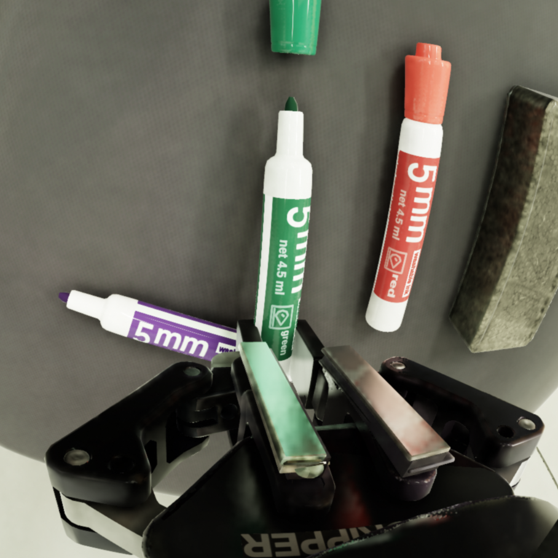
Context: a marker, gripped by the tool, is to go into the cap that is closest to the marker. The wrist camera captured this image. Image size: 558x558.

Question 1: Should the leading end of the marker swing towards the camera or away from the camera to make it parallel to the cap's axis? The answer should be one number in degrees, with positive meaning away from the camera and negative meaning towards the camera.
-9
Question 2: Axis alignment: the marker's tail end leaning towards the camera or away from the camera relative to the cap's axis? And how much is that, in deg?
9° towards
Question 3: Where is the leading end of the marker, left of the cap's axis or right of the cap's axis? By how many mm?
0 mm
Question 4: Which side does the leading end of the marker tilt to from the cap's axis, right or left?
Left
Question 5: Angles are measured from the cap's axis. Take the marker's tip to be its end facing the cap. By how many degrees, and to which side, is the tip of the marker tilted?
2° to the left
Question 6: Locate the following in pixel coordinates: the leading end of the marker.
(291, 97)
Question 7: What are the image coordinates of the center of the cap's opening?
(293, 53)
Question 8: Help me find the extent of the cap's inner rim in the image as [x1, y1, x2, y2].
[274, 51, 312, 55]
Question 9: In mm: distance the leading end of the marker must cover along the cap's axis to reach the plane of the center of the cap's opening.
16 mm
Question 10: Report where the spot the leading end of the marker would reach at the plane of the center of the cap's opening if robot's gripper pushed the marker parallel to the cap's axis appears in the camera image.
(293, 53)
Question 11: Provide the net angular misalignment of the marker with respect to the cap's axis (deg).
9
